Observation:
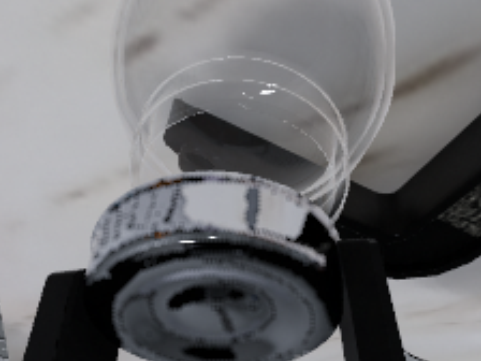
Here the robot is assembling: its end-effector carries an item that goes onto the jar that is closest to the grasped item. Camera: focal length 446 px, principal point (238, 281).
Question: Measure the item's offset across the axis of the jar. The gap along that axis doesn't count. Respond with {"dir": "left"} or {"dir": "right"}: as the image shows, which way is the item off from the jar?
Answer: {"dir": "left"}

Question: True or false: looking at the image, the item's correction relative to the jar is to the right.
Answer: True

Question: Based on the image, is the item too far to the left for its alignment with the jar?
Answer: Yes

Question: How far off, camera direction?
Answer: 7 mm too far from the camera.

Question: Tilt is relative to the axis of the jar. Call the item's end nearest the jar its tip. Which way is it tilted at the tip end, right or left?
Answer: left

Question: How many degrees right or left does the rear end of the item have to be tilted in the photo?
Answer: 4° left.

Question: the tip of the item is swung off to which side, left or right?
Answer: left
